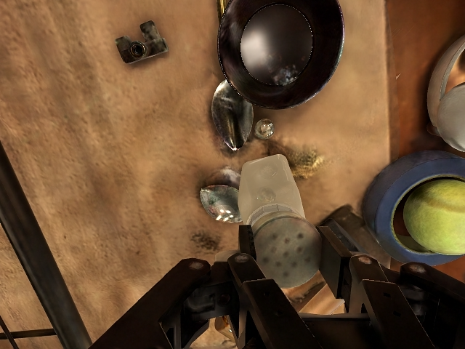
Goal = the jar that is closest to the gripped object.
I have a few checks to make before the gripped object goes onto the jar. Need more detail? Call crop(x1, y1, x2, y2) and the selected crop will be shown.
crop(230, 180, 340, 290)
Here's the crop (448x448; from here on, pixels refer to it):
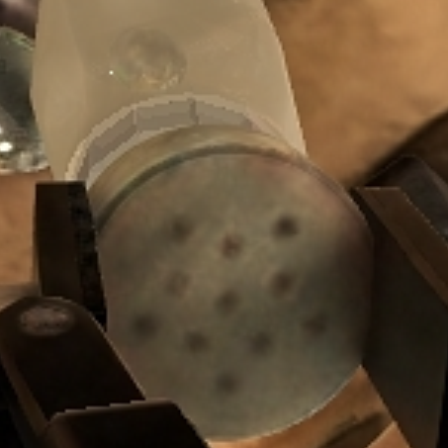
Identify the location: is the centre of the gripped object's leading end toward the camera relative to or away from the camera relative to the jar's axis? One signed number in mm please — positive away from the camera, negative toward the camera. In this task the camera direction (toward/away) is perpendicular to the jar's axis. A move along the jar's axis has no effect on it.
-2.5
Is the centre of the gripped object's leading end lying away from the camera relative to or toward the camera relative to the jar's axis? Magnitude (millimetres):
Toward, 2.5 mm
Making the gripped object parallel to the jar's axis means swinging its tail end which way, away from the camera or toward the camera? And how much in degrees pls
Away, 15.2°
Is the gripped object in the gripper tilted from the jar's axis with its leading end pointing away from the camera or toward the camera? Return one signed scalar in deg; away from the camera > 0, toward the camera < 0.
15.2
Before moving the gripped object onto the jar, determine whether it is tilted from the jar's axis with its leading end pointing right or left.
Left
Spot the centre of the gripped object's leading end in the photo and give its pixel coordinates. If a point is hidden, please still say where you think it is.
x=206, y=259
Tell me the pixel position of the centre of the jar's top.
x=186, y=225
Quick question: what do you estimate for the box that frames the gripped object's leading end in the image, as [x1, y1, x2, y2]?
[65, 122, 347, 394]
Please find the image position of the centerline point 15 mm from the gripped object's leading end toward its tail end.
x=228, y=295
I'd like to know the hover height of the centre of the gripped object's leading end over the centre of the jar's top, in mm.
13.4 mm
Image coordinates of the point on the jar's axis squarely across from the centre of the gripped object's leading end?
x=194, y=275
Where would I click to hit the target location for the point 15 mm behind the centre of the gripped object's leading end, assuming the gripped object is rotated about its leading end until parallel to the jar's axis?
x=217, y=324
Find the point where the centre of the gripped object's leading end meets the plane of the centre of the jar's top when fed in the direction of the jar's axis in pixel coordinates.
x=197, y=209
